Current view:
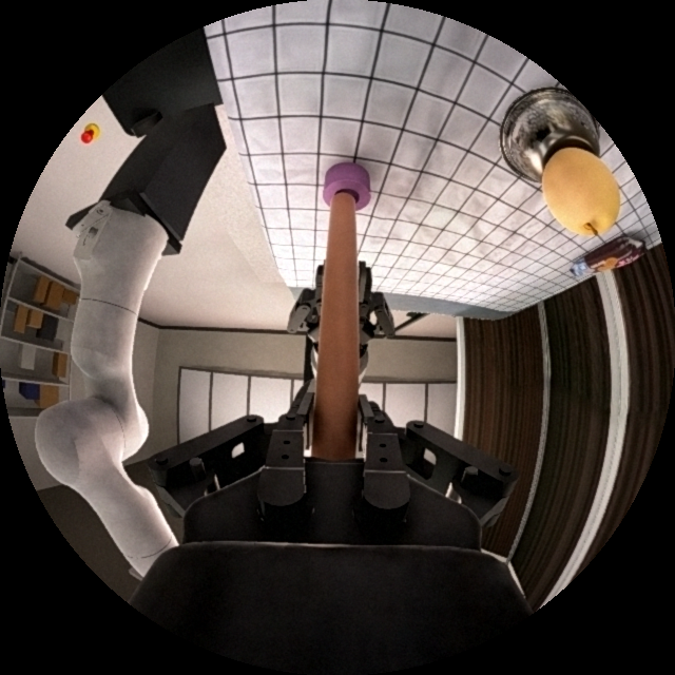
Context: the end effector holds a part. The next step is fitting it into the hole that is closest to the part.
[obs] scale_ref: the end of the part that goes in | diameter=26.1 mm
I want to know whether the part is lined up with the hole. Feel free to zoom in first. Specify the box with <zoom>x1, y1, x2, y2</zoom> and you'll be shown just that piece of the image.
<zoom>290, 170, 410, 290</zoom>
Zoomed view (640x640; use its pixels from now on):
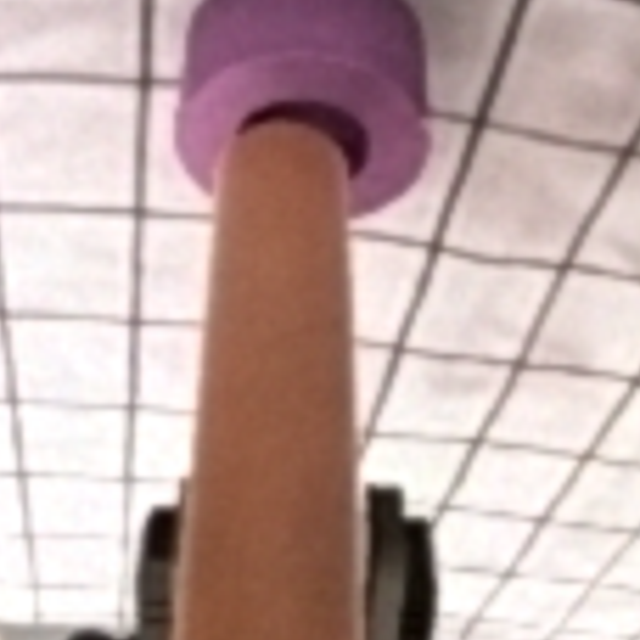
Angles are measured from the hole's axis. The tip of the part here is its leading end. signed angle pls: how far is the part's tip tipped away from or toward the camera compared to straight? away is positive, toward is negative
+13°
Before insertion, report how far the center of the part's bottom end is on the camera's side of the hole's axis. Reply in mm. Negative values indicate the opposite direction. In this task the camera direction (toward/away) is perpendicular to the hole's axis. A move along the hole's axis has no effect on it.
2
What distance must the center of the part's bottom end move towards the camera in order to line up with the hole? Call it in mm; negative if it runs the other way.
-2
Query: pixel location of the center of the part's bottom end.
(282, 171)
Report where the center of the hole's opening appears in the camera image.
(302, 147)
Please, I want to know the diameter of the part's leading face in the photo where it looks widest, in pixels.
129
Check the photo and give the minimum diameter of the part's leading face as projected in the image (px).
103
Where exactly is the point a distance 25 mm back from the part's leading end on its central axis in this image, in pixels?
(279, 240)
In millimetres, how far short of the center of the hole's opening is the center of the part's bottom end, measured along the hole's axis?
10 mm
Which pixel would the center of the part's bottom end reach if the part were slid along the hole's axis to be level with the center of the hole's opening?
(283, 139)
